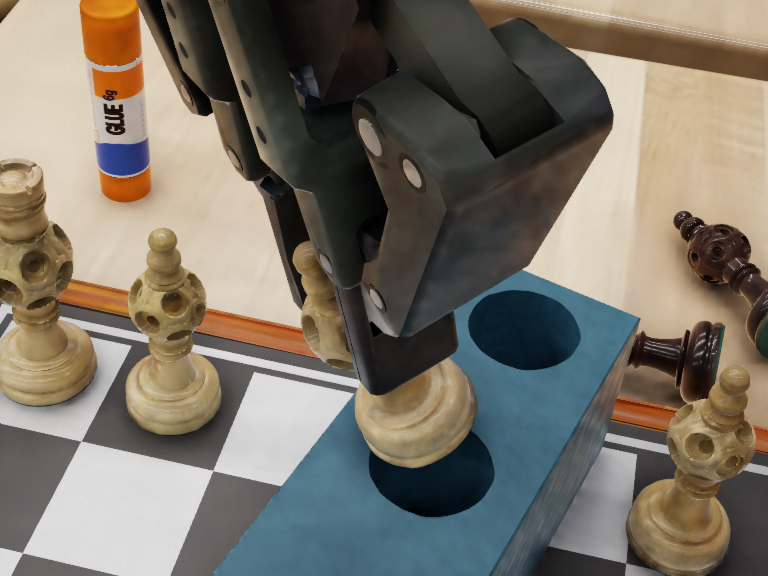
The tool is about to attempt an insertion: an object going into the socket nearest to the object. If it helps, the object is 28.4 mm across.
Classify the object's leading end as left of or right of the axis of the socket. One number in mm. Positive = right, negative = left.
-4.2
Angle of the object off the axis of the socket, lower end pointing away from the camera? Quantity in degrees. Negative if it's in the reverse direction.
15
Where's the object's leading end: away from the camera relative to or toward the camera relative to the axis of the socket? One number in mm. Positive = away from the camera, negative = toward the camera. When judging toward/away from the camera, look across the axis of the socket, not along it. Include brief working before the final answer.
Lower end at (420, 414), socket at (431, 465)
Gap along the axis ≈ 7.6 mm
Pushed straight in, it lands at (417, 435)
Its miss has a component of 27.9 px away from the camera
Scale that way ≈ 3.28 px/mm
Offset = 27.9 / 3.28 = 8.5 mm
=> 8.5
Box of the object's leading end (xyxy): [364, 362, 478, 469]
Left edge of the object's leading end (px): (364, 416)
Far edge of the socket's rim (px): (438, 417)
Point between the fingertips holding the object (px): (379, 328)
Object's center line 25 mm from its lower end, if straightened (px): (430, 340)
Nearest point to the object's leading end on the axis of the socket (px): (434, 444)
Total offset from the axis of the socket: 9.5 mm
